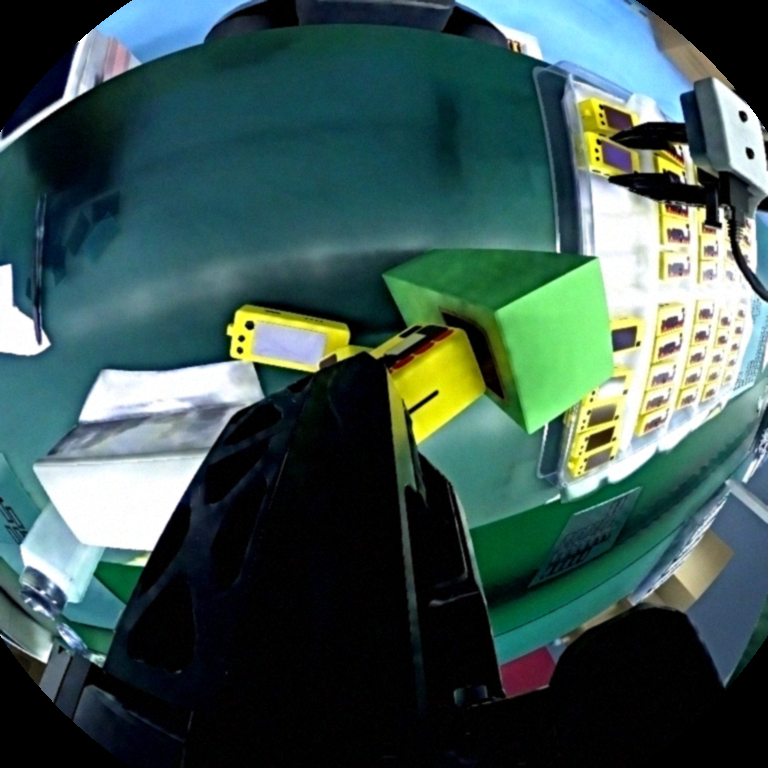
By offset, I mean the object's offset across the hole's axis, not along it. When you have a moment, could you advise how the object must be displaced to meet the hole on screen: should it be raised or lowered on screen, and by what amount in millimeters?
Lowered, 2.6 mm
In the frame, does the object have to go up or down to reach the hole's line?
It has to go down in the frame.
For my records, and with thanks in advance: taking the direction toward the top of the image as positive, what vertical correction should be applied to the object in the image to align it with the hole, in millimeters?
-2.6 mm
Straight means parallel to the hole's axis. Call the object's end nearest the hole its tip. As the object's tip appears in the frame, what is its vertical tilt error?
Tip tilted up
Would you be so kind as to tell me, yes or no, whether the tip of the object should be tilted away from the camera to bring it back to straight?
No
